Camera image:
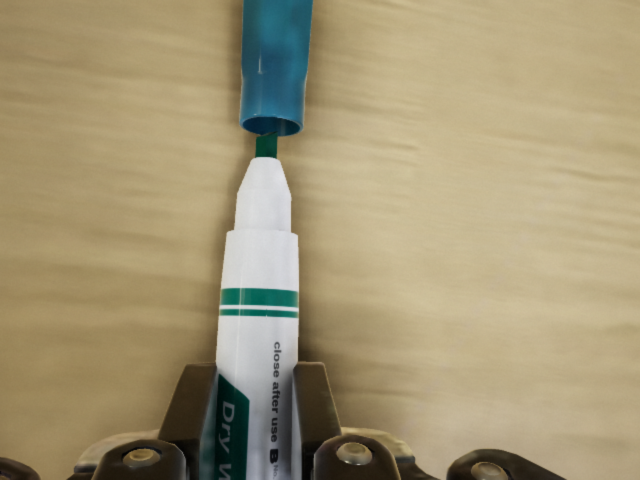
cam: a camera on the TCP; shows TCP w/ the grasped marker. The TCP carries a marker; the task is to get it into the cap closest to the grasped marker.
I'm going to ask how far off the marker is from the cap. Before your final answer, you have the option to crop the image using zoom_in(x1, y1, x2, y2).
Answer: zoom_in(190, 70, 360, 240)
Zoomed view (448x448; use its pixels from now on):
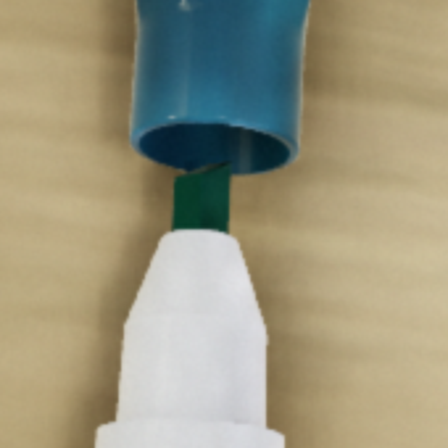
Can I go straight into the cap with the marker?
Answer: Yes. It's lined up and straight, so push it straight in.
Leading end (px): [209, 158]
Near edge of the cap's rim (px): [216, 123]
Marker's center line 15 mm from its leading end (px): [202, 326]
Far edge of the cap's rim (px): [213, 173]
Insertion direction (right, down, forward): [0.04, -0.99, 0.15]
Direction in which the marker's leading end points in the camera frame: [0.03, -0.99, 0.15]
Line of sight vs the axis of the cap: 70.8°
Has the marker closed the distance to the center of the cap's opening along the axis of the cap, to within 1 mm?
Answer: Yes
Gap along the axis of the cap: 0.2 mm
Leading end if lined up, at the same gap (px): [214, 151]
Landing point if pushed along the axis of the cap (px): [209, 156]
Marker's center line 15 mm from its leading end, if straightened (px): [200, 326]
